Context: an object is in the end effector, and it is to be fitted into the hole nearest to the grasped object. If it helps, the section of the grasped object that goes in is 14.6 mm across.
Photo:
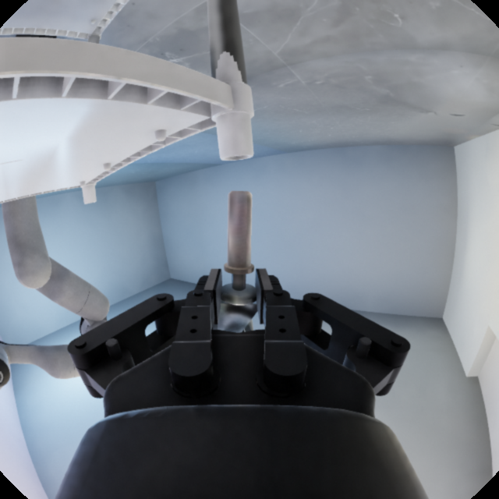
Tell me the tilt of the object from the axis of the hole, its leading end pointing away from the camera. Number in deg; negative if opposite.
1
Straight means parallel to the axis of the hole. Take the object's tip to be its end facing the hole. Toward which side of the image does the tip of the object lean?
Right
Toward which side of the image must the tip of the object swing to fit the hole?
Left
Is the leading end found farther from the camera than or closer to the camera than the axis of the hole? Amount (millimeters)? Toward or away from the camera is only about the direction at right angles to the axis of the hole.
Can't tell exactly from this view: probably between 3.0 mm closer and 13.0 mm farther. I'd look again from closer, or from another side.
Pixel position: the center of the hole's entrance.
[237, 157]
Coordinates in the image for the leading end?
[240, 191]
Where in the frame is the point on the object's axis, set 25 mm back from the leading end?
[238, 231]
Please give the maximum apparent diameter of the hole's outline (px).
26
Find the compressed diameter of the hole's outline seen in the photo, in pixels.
4
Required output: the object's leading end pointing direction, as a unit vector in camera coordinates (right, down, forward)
[0.04, -0.97, -0.23]
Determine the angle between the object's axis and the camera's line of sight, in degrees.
89
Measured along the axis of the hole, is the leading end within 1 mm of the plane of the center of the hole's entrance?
no
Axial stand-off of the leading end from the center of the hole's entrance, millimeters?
20.4 mm
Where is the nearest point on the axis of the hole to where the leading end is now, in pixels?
[240, 191]
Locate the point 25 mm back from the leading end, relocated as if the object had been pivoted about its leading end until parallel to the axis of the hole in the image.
[244, 231]
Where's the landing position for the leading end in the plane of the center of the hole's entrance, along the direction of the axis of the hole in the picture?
[236, 158]
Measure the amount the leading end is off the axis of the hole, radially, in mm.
2.2
